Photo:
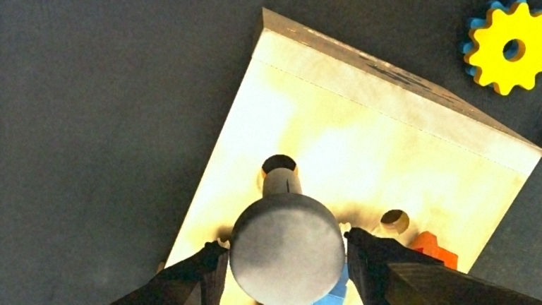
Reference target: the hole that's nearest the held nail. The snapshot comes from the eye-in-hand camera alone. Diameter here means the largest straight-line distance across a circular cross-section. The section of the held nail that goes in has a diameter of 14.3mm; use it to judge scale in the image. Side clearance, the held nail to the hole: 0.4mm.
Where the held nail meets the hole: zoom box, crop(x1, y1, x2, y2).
crop(200, 100, 350, 250)
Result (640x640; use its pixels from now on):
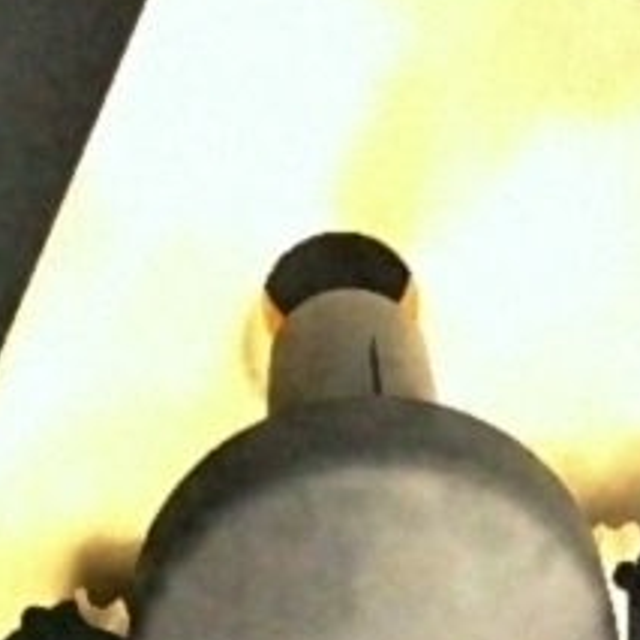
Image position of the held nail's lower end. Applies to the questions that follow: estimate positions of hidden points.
(348, 362)
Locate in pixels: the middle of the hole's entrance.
(339, 306)
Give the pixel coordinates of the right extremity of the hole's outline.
(419, 299)
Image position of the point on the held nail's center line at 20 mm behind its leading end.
(356, 458)
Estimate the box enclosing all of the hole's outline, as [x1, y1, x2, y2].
[260, 231, 418, 380]
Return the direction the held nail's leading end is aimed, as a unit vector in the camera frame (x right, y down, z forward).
[-0.01, -0.32, 0.95]
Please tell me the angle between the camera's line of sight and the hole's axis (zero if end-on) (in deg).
21
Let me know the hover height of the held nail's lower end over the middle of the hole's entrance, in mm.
19.4
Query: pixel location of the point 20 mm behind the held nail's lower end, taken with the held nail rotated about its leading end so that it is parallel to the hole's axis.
(357, 459)
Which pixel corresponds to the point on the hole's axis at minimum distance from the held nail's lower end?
(347, 386)
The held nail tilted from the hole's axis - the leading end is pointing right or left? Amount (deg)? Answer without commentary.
0 degrees
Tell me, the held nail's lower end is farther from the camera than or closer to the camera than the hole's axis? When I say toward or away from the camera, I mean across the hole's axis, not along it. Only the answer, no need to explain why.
Closer
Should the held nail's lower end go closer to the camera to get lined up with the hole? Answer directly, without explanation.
No
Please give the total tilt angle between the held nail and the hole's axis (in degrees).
0
